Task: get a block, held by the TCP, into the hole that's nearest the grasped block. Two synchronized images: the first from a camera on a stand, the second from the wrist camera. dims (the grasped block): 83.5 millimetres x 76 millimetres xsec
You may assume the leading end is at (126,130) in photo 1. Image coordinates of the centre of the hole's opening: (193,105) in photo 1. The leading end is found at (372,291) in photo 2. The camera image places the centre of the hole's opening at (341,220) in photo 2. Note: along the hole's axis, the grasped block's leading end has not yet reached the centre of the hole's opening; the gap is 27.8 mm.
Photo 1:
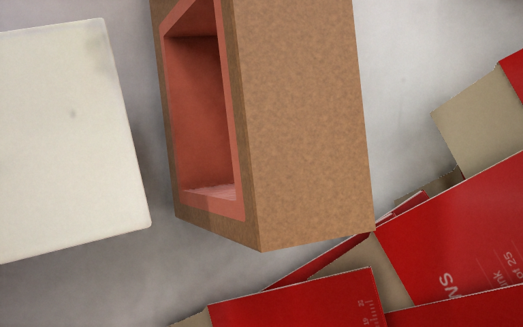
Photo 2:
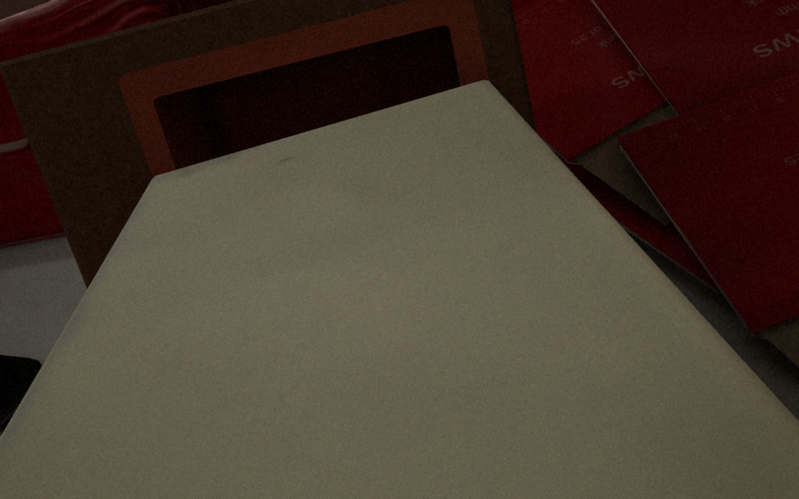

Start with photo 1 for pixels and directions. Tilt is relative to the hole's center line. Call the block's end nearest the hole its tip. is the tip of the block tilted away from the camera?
no
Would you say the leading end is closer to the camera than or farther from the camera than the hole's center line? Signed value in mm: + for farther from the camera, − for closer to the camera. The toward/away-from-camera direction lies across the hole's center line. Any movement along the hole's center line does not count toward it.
10.5
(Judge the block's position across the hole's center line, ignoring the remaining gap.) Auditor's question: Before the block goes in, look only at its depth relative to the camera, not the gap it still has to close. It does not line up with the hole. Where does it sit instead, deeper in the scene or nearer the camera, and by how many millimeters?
Deeper in the scene, 10.5 mm
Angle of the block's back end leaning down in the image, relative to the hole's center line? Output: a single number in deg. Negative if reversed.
6
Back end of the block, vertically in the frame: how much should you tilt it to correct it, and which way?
6°, up
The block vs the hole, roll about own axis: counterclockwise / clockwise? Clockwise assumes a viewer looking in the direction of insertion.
Counterclockwise
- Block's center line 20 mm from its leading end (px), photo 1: (78,140)
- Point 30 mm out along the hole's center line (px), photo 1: (122,111)
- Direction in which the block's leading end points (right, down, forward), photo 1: [0.94, -0.22, 0.26]
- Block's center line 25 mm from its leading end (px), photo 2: (379,345)
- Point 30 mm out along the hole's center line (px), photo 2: (328,258)
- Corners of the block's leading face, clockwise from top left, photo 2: (150,175), (488,76), (559,388), (276,468)
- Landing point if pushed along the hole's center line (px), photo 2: (378,251)
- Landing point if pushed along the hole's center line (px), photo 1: (189,124)
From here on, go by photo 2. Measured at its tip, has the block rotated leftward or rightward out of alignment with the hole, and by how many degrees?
Leftward, 8°
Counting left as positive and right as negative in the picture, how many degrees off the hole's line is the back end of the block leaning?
-8°
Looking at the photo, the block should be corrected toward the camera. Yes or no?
Yes
